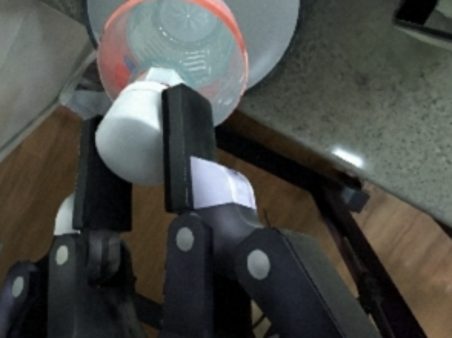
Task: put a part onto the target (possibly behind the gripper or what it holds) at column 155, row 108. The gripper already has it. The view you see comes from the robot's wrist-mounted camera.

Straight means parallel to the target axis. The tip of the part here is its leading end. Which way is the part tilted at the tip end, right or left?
Right
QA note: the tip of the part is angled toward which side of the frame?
Right
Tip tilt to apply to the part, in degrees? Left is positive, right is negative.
+7°
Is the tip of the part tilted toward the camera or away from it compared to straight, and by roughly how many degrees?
Toward the camera, 18°
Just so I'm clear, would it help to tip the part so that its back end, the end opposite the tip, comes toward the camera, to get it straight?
Yes
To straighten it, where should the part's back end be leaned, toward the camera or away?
It should be leaned toward the camera.
